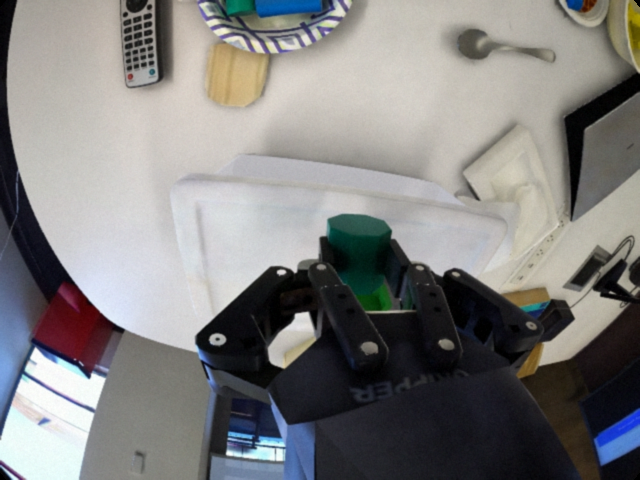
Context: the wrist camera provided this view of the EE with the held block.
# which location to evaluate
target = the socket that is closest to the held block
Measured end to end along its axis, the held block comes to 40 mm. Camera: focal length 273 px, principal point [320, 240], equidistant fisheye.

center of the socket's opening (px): [356, 298]
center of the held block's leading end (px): [353, 279]
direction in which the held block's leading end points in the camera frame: [-0.05, 0.91, 0.41]
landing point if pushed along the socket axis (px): [351, 293]

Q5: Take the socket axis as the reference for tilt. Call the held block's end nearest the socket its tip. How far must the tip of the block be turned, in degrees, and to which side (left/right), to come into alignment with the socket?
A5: 2 degrees, right

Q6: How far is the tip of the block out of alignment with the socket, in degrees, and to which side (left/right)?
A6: 2 degrees, left

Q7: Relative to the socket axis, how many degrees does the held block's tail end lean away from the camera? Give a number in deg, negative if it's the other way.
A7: 15

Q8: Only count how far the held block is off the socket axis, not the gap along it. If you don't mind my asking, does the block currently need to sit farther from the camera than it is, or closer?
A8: closer

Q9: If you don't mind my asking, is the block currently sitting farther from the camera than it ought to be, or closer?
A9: farther
